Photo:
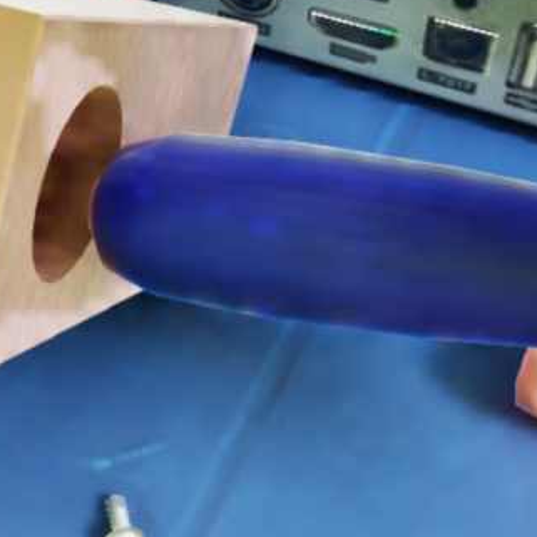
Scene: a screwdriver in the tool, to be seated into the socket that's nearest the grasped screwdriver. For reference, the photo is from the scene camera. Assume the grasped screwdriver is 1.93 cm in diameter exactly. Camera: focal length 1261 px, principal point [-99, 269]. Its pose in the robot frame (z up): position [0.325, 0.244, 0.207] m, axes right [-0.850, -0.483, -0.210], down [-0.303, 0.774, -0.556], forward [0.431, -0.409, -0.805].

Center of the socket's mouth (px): [79, 185]

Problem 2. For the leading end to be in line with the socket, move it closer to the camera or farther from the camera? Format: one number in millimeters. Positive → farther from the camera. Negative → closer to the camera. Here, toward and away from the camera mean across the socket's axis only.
-2.5

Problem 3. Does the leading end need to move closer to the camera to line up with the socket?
Yes
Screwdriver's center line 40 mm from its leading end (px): [466, 257]
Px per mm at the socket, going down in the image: 8.6

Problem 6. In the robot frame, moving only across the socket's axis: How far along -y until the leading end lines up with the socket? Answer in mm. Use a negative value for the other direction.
-0.2
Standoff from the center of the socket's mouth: 2.4 mm

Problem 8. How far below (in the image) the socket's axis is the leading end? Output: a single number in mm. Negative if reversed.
1.4

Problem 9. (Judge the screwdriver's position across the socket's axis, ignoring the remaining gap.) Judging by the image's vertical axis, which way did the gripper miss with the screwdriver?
Down
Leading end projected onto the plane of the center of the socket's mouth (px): [81, 199]

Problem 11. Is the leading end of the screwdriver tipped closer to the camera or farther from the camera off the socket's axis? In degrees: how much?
Farther, 4 deg
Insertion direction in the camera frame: [-0.85, -0.30, 0.43]
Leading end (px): [100, 204]

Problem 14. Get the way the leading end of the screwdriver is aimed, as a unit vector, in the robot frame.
[0.99, 0.08, -0.14]
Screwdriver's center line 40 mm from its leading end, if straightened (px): [454, 313]
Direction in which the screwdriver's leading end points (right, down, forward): [-0.85, -0.16, 0.51]
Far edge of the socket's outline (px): [109, 195]

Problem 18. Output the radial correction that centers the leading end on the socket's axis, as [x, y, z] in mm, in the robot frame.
[0.0, 0.2, 2.8]
